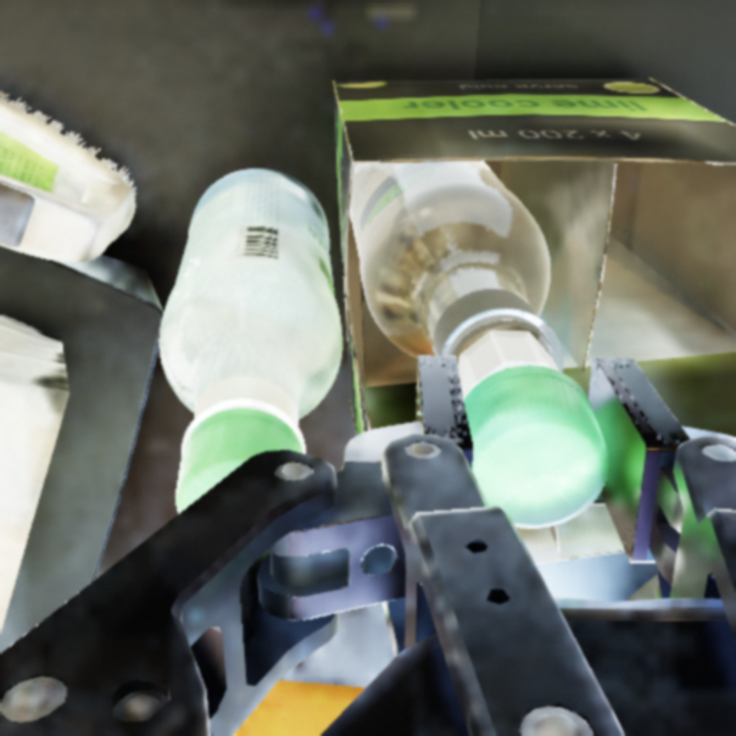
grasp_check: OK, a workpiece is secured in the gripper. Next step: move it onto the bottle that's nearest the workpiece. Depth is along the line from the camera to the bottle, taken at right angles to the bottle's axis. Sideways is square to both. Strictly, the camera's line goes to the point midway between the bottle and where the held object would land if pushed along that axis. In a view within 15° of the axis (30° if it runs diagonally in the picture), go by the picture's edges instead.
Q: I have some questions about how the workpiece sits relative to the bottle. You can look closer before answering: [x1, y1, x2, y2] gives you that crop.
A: [430, 340, 610, 520]
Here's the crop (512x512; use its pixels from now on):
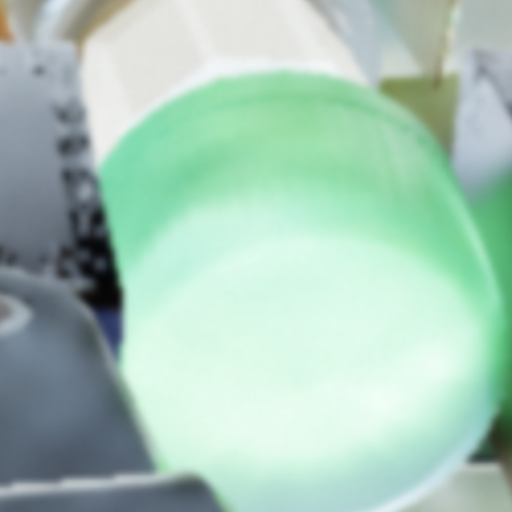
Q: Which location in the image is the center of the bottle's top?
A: (250,186)
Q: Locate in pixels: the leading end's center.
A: (268,235)
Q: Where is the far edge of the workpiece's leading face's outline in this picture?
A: (333,376)
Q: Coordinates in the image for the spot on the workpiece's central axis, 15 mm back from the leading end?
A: (301,367)
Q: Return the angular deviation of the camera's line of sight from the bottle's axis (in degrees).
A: 33.4°
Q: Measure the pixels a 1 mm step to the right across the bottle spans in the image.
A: 15.0
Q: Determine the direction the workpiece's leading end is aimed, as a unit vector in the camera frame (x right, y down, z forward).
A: [0.02, -0.49, 0.87]
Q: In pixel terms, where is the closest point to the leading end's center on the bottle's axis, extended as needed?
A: (259,205)
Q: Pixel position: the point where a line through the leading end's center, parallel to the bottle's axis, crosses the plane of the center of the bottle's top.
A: (259,215)
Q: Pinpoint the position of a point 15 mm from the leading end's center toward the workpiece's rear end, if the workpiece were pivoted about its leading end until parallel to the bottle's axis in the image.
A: (326,361)
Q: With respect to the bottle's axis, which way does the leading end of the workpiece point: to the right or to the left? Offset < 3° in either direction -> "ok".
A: right
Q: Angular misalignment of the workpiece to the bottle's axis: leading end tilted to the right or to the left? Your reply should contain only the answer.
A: right
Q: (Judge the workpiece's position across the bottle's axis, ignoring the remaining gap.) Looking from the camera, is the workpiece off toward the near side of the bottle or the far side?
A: Far side
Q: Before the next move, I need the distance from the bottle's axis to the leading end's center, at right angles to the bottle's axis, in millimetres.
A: 2.4 mm
